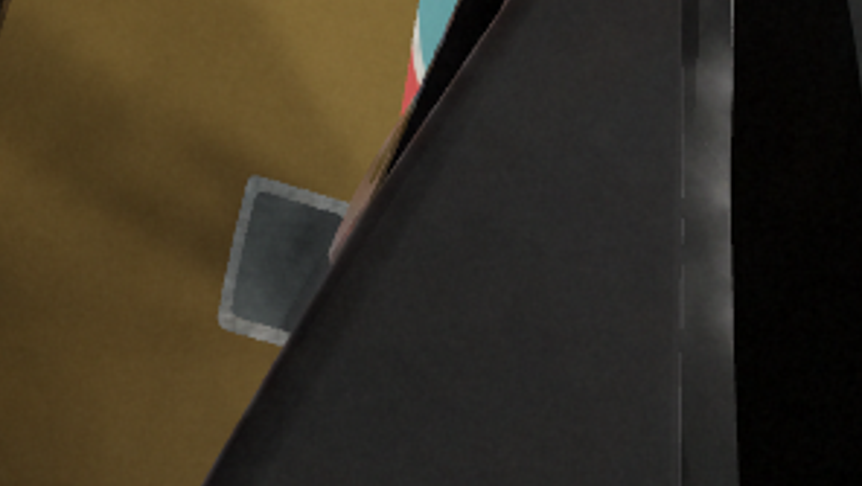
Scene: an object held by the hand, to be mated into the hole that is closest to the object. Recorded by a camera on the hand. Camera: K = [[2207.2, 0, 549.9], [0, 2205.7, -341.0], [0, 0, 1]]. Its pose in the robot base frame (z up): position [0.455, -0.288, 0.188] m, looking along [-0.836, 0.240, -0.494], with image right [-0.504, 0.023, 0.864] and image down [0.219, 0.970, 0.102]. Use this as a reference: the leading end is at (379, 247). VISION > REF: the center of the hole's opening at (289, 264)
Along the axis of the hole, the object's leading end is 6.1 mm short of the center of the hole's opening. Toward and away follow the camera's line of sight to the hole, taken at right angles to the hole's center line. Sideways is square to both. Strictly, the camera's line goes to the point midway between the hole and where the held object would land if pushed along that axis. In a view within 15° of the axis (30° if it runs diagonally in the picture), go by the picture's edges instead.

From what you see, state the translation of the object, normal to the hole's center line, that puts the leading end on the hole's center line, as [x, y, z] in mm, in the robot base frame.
[3.2, -2.4, -4.5]
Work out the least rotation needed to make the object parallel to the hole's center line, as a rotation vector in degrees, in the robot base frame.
[1, 1, 0]
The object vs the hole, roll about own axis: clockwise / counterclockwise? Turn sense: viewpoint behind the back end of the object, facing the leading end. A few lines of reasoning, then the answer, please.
Across its leading end, its midline runs from (338, 226) to (419, 269)
Matched to the hole, that would run from (335, 234) to (421, 261)
So it's rolled about 12° clockwise
Answer: Clockwise
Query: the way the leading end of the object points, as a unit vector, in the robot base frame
[-0.17, 0.80, -0.58]
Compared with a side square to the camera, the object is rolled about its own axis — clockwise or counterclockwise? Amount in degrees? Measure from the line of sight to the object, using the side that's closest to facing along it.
Counterclockwise, 9°
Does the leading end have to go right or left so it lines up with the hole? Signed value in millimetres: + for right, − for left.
-5.7
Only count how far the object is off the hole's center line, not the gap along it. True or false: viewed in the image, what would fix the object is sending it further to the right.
False
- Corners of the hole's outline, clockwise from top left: (255, 189), (347, 216), (325, 342), (228, 314)
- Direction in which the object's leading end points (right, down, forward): [-0.39, 0.68, 0.62]
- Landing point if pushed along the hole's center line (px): (355, 285)
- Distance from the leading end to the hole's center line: 6.0 mm
